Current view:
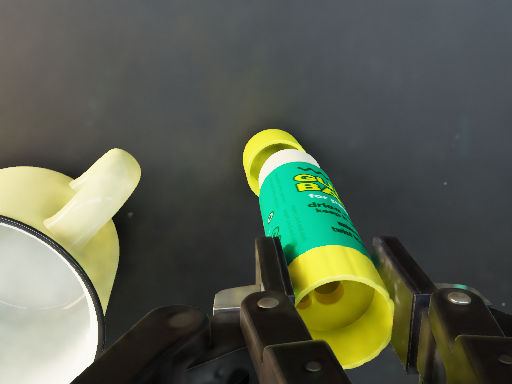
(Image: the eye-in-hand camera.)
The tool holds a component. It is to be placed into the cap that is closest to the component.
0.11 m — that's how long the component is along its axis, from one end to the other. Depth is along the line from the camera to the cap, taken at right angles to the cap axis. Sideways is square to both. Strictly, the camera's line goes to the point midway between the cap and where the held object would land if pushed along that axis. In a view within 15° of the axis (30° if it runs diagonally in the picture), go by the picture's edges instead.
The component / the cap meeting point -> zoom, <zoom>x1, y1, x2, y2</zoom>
<zoom>190, 20, 440, 270</zoom>
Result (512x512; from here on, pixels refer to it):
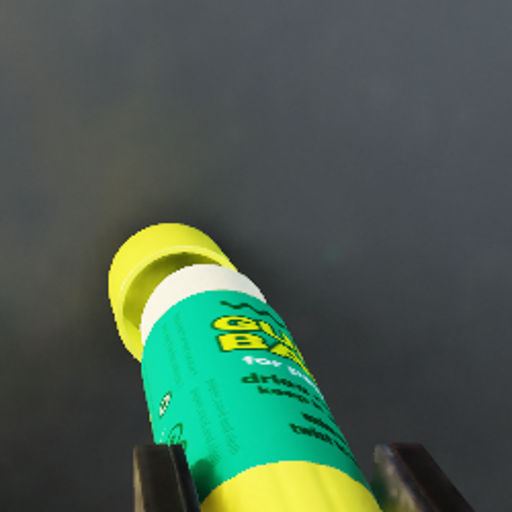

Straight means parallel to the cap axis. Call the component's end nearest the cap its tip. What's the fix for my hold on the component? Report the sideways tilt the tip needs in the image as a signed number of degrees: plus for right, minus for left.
-3°

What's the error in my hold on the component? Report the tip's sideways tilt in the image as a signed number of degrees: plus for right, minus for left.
3°

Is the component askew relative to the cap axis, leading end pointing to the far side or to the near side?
near side

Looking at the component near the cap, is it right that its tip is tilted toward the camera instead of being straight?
Yes

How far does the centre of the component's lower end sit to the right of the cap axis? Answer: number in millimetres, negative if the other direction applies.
3.1

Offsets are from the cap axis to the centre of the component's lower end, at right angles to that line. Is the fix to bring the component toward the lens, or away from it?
Away from the lens, 2.2 mm.

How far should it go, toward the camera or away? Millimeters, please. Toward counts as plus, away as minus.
-2.2 mm

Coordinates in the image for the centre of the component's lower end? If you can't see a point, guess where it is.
x=202, y=318

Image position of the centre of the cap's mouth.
x=183, y=311

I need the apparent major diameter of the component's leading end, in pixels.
117

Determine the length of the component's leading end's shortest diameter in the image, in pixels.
108

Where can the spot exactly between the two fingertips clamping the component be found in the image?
x=274, y=508

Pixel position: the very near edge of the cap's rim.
x=155, y=259

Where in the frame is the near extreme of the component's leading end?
x=176, y=269

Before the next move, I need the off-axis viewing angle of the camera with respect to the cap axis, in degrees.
17

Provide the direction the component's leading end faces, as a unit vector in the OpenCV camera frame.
[-0.07, -0.38, 0.92]

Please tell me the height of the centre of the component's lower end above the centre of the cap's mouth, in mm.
18.2

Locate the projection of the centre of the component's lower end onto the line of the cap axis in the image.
x=194, y=334

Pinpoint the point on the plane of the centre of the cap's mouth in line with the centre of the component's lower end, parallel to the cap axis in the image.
x=190, y=297

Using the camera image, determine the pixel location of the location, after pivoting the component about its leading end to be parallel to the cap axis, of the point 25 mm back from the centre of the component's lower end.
x=221, y=353
